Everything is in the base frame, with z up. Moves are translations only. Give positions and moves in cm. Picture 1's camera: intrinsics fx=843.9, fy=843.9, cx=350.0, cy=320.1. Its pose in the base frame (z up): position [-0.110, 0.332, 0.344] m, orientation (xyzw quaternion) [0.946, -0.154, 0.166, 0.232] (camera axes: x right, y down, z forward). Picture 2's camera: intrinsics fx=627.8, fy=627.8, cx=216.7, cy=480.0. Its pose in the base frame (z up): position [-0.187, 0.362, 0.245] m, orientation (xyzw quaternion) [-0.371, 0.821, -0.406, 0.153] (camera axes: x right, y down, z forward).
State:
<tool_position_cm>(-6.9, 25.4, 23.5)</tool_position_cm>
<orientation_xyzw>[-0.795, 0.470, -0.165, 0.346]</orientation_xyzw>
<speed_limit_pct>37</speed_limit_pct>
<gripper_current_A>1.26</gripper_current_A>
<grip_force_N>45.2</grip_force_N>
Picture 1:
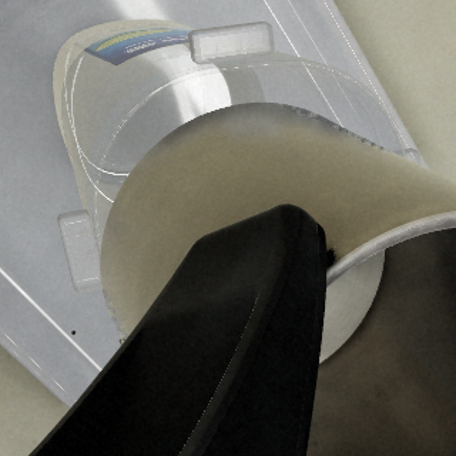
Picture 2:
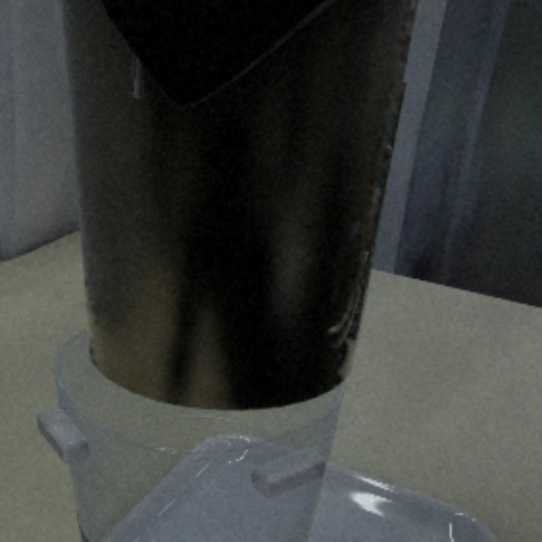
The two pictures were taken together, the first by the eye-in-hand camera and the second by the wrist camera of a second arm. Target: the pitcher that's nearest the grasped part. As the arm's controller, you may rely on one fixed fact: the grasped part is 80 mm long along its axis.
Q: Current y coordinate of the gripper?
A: 25.4
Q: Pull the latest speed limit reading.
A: 37%
